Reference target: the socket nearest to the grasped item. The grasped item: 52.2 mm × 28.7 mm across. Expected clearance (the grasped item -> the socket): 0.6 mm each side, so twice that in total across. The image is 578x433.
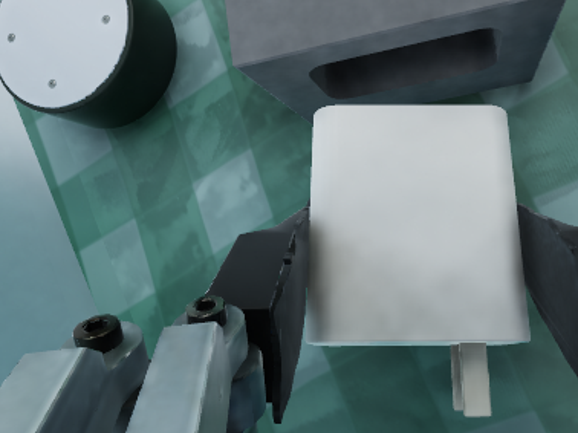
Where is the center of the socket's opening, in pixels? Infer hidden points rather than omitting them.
(406, 68)

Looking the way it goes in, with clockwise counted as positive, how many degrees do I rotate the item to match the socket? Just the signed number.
-13

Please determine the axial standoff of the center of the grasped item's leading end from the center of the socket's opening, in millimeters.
18

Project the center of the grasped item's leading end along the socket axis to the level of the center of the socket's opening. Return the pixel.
(398, 69)

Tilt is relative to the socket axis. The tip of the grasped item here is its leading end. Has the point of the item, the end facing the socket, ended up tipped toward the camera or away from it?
Away from it

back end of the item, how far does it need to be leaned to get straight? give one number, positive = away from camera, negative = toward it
+14°

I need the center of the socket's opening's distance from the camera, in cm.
14.0 cm

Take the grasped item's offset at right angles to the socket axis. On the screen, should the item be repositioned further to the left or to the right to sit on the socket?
It should be repositioned further to the right.

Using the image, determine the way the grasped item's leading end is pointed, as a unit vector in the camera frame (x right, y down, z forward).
[-0.01, -0.95, 0.31]

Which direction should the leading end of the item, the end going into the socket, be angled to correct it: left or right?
left

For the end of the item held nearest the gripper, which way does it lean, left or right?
left

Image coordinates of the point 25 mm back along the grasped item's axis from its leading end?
(410, 212)

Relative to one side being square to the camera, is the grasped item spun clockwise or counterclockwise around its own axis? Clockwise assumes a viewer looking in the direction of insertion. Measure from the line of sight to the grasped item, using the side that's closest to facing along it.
Clockwise
